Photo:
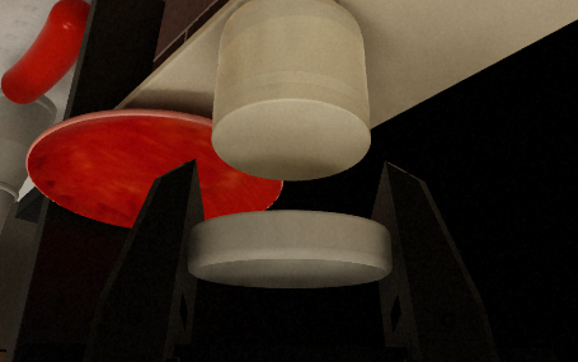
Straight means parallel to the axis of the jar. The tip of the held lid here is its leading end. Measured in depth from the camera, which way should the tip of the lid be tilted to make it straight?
Away from the camera
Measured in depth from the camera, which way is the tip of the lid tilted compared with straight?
Toward the camera
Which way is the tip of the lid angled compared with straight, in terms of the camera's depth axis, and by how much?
Toward the camera, 9°
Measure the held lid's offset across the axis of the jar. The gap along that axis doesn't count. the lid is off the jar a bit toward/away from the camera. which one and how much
away, 3.1 mm
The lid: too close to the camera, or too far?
Too far
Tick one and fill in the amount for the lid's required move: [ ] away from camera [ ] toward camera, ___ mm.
Toward camera, 3.1 mm
